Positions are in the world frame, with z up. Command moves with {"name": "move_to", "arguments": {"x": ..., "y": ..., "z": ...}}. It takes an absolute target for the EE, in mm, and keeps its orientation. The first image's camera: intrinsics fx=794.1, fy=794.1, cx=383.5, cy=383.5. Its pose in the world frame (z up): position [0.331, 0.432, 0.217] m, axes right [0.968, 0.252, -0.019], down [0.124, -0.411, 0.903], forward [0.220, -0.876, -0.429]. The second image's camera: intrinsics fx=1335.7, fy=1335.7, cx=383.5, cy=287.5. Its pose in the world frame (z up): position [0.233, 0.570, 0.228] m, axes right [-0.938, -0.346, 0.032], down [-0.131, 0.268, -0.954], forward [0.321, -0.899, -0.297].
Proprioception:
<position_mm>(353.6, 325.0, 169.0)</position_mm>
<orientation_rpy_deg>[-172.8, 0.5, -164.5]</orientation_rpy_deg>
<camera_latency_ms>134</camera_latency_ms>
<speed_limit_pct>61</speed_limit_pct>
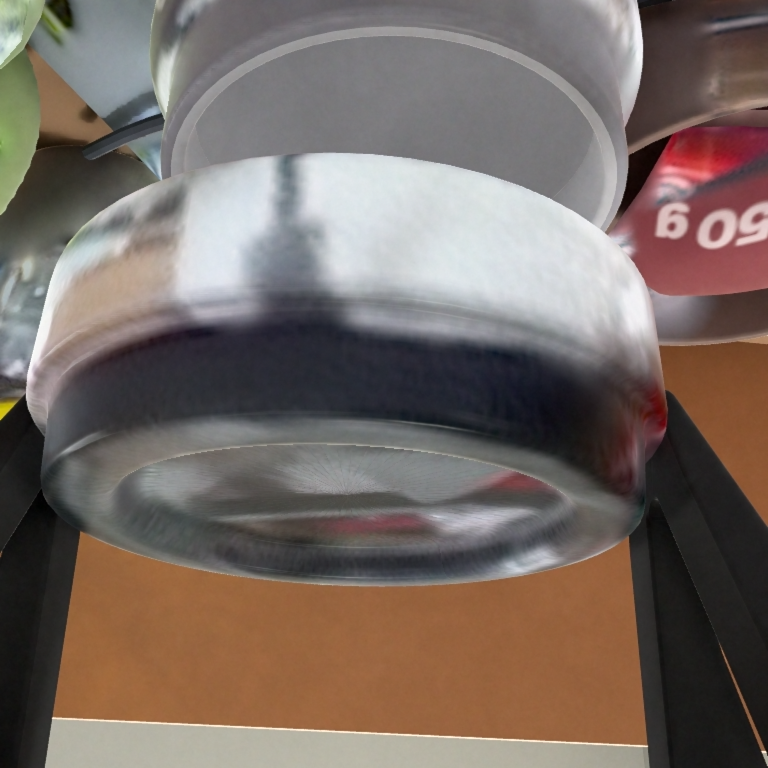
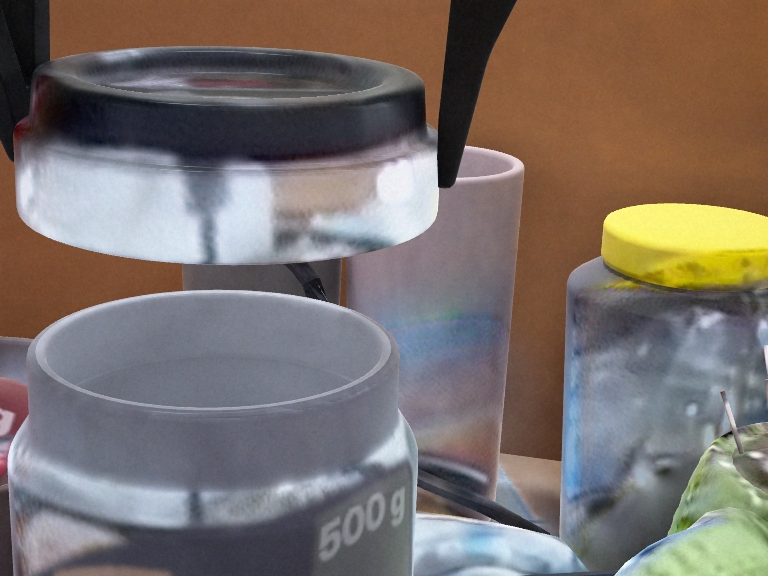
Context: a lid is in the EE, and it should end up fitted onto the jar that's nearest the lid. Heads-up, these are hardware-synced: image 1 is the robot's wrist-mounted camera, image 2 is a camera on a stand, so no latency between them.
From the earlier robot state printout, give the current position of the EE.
(353.6, 325.0, 169.0)

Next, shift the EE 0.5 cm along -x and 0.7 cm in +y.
{"name": "move_to", "arguments": {"x": 348.6, "y": 332.0, "z": 169.0}}

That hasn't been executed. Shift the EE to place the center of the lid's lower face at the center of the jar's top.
{"name": "move_to", "arguments": {"x": 361.2, "y": 317.2, "z": 135.7}}
